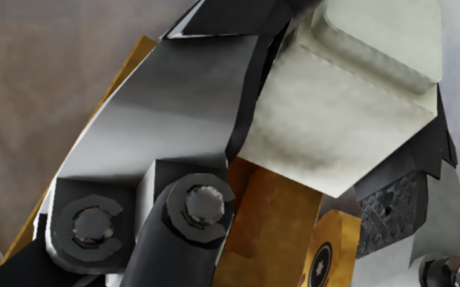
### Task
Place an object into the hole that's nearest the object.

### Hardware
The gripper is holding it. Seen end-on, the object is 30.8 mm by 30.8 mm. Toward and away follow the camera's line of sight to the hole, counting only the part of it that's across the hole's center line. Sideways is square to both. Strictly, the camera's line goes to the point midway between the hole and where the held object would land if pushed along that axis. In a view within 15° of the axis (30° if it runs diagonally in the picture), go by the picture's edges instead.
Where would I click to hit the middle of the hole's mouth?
(213, 169)
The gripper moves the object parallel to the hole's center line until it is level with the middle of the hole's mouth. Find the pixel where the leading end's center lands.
(256, 148)
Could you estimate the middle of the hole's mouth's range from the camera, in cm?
14.4 cm
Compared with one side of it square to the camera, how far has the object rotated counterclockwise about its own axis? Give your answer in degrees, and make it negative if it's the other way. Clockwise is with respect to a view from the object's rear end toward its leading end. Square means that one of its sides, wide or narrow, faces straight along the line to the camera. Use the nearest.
22
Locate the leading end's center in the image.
(289, 120)
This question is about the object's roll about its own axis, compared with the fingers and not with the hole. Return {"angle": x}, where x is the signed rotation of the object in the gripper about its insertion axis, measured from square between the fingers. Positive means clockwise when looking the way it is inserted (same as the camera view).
{"angle": 9}
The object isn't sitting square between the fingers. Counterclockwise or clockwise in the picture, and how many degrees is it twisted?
Clockwise, 9°
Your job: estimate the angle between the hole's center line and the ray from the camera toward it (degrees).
28°
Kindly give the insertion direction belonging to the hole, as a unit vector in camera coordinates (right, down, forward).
[-0.55, 0.44, 0.71]
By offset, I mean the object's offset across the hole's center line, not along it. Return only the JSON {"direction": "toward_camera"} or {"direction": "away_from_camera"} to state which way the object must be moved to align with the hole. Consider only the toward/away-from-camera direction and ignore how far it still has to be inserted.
{"direction": "toward_camera"}
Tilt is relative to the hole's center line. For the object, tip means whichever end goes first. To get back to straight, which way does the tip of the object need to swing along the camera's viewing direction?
Away from the camera
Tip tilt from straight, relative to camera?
6° toward the camera.
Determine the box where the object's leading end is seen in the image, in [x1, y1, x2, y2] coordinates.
[211, 47, 350, 199]
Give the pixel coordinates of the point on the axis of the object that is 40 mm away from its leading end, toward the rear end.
(385, 13)
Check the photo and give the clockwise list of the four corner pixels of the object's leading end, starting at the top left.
(245, 47), (350, 99), (337, 199), (211, 146)
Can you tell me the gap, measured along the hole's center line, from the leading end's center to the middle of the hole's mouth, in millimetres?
18.6 mm
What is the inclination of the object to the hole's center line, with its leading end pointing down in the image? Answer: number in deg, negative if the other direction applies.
5
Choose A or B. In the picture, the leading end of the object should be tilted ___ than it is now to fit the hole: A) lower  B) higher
B
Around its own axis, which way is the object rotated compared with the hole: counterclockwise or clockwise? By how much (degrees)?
Counterclockwise, 3°
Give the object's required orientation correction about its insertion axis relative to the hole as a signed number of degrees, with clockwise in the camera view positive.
3°
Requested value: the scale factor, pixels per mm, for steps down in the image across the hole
4.1
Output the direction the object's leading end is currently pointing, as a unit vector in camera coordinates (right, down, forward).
[-0.53, 0.55, 0.64]
